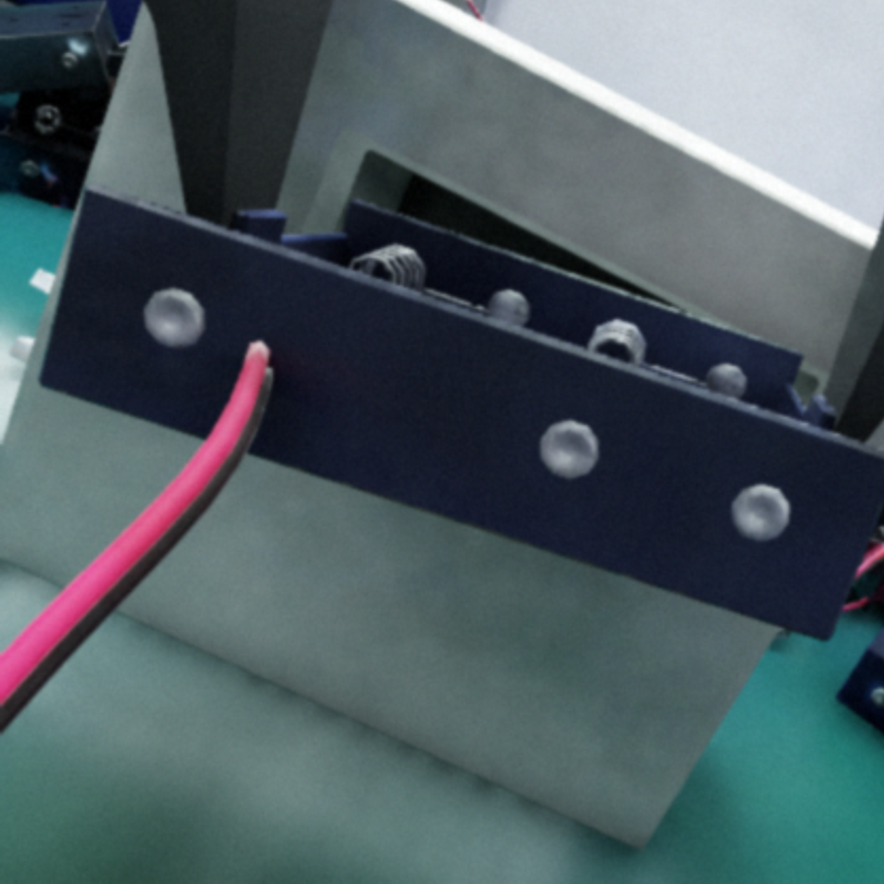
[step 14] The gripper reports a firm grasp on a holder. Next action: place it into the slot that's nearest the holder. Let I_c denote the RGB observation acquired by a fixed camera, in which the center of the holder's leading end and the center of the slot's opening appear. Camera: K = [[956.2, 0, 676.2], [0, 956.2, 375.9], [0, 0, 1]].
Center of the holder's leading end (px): x=564, y=330
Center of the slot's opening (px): x=566, y=333
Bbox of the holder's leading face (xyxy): [324, 198, 803, 457]
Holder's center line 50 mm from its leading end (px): x=492, y=401
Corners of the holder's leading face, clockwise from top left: x=355, y=198, x=803, y=351, x=763, y=457, x=324, y=310
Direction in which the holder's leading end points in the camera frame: [0.00, -0.16, 0.99]
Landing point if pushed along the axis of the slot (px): x=566, y=327
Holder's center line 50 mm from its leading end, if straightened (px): x=468, y=467

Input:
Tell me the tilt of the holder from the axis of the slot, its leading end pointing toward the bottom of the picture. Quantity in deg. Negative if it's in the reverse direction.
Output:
7

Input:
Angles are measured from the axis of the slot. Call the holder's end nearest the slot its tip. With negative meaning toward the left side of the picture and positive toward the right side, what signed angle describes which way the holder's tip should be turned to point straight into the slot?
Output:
+3°

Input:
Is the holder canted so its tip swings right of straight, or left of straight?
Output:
Left

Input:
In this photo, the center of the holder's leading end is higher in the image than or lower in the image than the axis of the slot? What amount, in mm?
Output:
Higher, 0.9 mm

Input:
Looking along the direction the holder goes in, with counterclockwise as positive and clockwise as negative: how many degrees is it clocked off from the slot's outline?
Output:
8°

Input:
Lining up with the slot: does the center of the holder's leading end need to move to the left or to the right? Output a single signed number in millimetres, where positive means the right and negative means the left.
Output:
-0.1
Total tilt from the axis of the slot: 7 degrees
